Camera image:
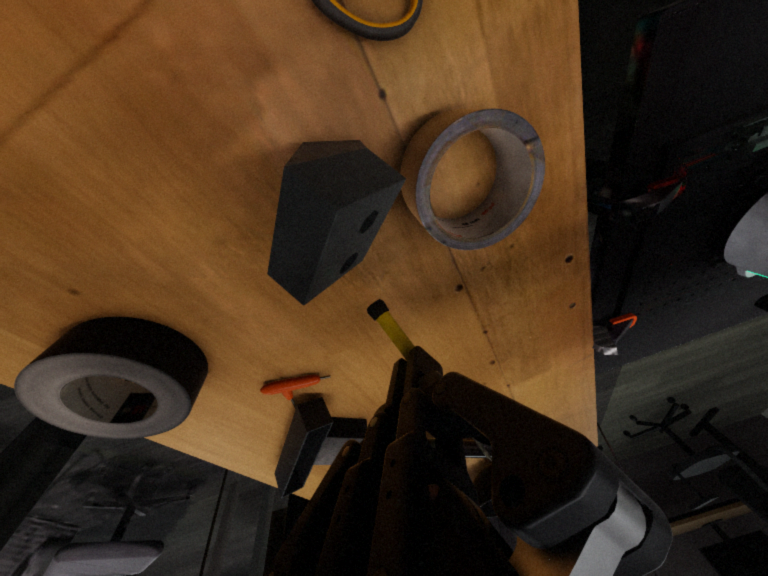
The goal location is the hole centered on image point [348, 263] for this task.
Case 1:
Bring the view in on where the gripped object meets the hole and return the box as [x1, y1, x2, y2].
[230, 200, 430, 400]
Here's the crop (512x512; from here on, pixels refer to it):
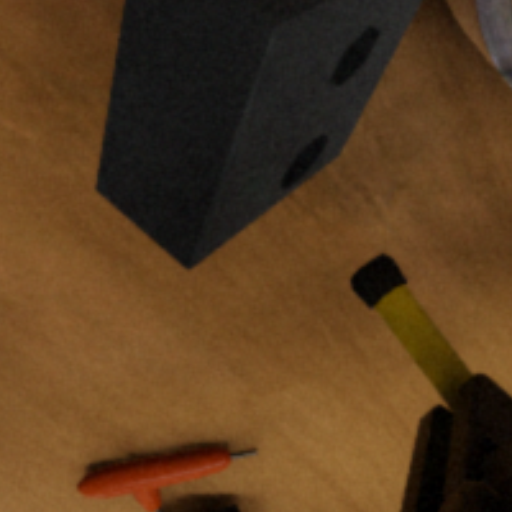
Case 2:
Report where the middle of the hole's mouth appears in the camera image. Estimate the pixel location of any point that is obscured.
(304, 161)
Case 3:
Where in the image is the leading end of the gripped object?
(367, 267)
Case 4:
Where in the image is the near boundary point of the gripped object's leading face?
(364, 264)
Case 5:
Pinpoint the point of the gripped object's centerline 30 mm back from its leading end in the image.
(442, 366)
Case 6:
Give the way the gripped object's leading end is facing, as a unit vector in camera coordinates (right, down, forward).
[-0.60, -0.77, 0.21]
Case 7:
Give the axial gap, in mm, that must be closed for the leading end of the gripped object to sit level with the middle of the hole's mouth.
32 mm
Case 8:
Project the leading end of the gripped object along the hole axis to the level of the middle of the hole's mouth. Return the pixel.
(269, 184)
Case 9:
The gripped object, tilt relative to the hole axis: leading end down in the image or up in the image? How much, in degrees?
Up, 12.3 degrees
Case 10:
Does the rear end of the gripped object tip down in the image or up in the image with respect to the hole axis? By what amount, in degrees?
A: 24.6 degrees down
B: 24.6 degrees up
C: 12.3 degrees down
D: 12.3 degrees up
C
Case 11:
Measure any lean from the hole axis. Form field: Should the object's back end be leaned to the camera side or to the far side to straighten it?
The back end should be leaned 7.0° to the far side.
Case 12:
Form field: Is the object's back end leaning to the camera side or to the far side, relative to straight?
The back end leans 7.0° to the camera side.
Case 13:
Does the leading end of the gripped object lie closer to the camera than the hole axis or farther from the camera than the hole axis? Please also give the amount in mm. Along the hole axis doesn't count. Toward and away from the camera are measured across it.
Unclear from this view: probably between 21 mm closer and 9 mm closer. I'd look again from closer, or from another side.
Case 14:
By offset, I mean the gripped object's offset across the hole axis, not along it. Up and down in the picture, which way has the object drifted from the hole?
Down
